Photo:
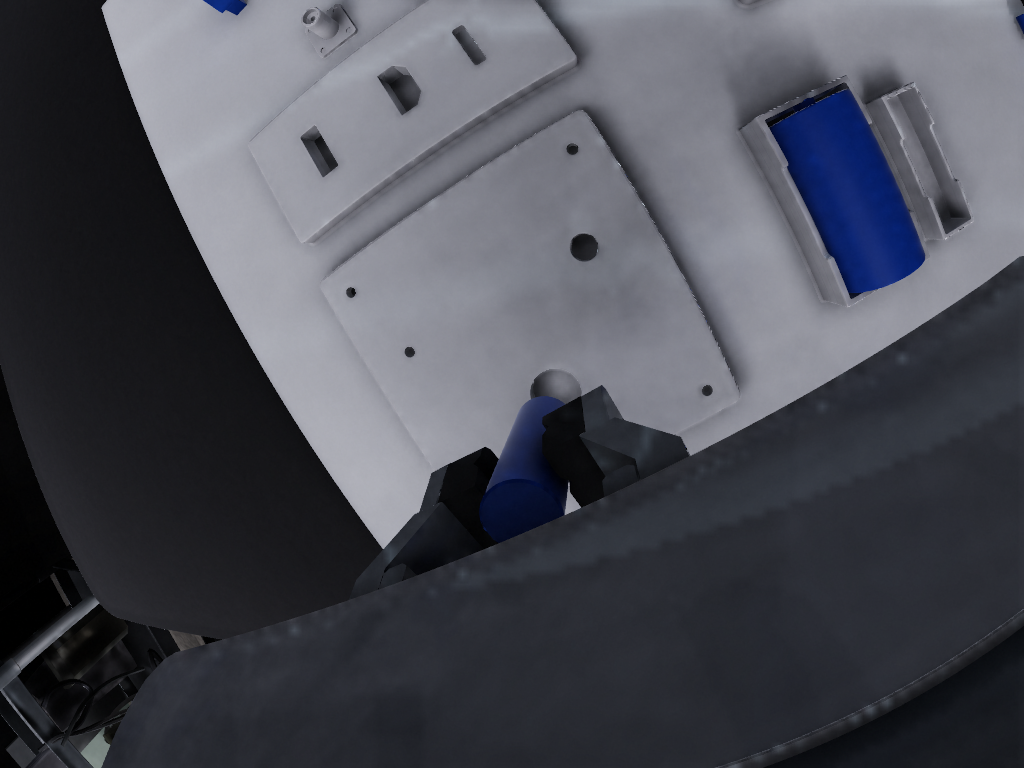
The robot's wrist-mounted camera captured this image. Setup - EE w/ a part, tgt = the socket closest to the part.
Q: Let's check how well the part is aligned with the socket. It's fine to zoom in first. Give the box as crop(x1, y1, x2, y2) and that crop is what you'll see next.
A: crop(390, 310, 670, 590)
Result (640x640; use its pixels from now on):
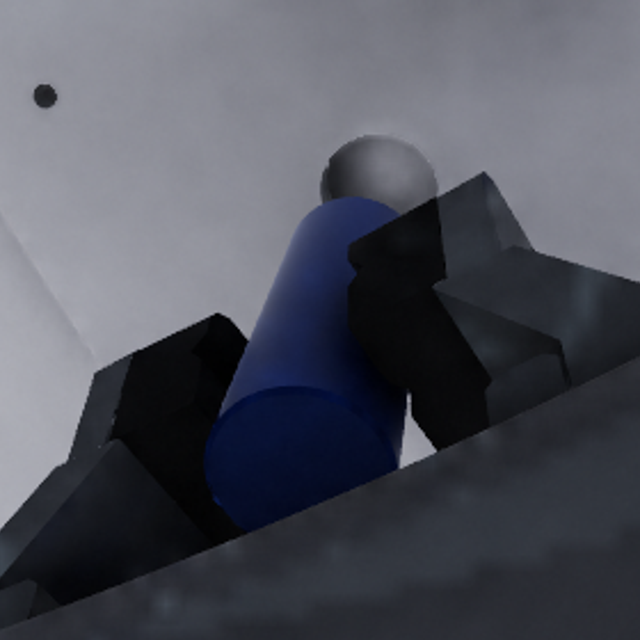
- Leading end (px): (355, 259)
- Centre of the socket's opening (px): (379, 191)
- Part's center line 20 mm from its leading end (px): (337, 328)
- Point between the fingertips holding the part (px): (326, 318)
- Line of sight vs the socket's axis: 17°
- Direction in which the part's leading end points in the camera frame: [0.15, -0.29, 0.95]
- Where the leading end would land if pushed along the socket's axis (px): (377, 180)
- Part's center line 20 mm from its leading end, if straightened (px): (336, 325)
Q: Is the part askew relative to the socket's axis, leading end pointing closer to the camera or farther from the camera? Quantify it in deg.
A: 1° closer
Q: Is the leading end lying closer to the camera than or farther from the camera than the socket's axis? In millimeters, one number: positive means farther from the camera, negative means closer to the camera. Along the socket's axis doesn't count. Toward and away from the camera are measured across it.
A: -1.6
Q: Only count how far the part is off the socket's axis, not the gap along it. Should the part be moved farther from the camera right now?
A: Yes
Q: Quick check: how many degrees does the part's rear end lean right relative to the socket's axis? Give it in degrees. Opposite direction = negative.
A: 0
